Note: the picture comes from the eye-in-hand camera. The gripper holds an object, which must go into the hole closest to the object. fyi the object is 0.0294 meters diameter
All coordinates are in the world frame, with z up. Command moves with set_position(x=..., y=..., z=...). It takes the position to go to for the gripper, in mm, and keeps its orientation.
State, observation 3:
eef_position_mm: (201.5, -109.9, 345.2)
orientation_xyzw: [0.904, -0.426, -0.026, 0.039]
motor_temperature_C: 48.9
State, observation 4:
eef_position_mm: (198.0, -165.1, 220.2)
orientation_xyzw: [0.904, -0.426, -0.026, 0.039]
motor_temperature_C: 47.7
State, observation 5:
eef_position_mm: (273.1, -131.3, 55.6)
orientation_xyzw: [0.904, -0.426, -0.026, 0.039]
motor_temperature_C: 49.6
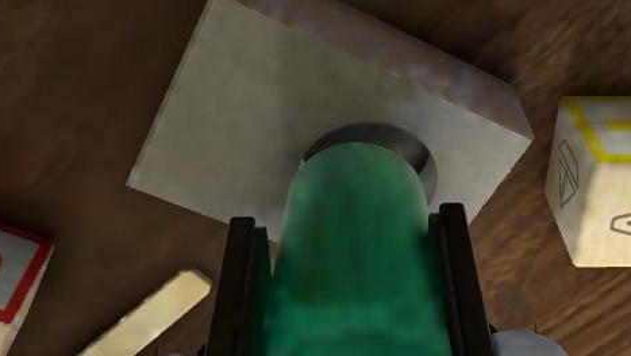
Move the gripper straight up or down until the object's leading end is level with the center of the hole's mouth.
set_position(x=273.1, y=-131.3, z=49.8)
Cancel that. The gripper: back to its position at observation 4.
set_position(x=198.0, y=-165.1, z=220.2)
